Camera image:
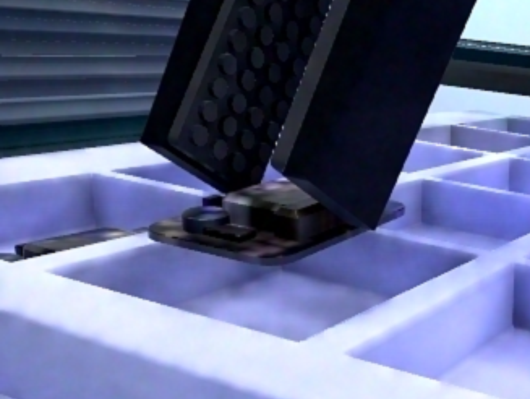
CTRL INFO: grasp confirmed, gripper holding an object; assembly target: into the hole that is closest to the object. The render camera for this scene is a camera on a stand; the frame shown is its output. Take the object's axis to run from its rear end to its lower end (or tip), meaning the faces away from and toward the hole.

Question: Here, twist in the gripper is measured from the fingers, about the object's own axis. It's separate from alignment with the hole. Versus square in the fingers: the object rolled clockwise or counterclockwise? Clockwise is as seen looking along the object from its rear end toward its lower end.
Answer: counterclockwise
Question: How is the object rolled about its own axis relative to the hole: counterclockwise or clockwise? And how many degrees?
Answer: counterclockwise, 0.7°
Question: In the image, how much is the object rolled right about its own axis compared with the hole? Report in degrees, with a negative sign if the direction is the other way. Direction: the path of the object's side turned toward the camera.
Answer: 0.7
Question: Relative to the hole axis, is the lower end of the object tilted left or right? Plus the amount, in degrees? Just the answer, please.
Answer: right, 2.0°
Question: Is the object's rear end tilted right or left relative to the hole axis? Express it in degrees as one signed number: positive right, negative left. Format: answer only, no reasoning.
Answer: -2.0
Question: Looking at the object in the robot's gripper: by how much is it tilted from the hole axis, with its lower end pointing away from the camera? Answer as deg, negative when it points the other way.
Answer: 2.4
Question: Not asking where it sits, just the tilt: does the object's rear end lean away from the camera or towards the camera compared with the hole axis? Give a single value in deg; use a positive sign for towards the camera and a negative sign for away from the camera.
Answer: 2.4
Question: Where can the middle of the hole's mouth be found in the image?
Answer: (287, 261)
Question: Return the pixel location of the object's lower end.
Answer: (287, 222)
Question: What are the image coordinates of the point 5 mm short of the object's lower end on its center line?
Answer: (286, 193)
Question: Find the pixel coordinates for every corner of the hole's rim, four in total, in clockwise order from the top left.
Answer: (42, 270), (279, 212), (480, 255), (298, 340)
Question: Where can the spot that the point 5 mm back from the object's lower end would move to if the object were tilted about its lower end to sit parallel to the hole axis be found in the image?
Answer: (287, 193)
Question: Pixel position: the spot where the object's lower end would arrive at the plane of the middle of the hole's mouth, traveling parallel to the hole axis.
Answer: (287, 261)
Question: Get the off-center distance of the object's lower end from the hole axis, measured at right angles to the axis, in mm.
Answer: 0.2 mm
